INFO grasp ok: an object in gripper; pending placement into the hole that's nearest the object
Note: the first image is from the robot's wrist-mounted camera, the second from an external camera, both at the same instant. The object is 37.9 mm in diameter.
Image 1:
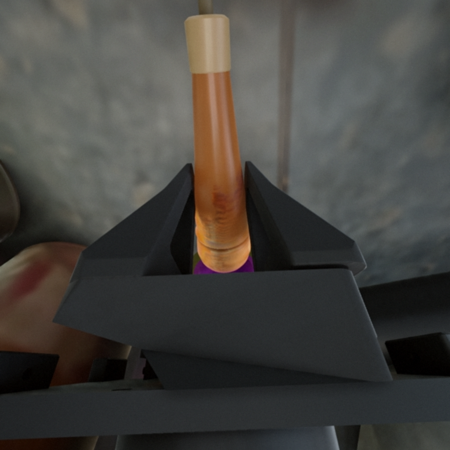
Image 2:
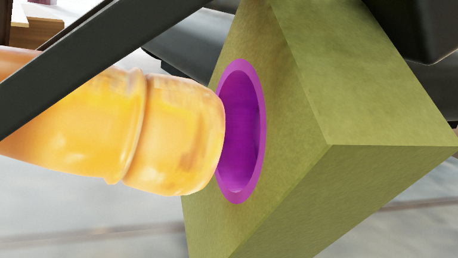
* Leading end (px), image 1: (224, 256)
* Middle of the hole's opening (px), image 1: (225, 269)
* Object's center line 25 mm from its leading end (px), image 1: (222, 231)
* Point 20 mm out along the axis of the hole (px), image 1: (223, 247)
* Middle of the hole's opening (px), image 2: (233, 131)
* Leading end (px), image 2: (207, 143)
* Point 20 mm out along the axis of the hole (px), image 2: (175, 129)
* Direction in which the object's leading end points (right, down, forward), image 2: [0.89, 0.21, 0.41]
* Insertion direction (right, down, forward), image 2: [0.93, 0.03, 0.37]
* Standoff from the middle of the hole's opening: 8.6 mm
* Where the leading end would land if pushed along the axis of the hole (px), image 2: (231, 143)
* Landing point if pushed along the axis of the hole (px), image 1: (225, 265)

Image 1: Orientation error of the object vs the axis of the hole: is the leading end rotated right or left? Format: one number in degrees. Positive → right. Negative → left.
0

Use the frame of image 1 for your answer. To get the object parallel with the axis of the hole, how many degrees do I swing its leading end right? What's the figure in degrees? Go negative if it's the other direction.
0

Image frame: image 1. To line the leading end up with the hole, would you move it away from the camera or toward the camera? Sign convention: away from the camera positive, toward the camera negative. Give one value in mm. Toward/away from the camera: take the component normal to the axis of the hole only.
-4.6

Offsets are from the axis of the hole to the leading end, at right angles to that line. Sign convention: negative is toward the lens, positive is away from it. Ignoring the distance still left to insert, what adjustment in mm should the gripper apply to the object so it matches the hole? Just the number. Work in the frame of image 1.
-4.6

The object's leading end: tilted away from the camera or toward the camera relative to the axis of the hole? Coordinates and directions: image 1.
Away

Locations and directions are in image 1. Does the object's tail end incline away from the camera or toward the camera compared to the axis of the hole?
Toward

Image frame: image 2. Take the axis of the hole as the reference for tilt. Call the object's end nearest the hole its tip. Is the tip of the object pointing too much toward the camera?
No

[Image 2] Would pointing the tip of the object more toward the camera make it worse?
No
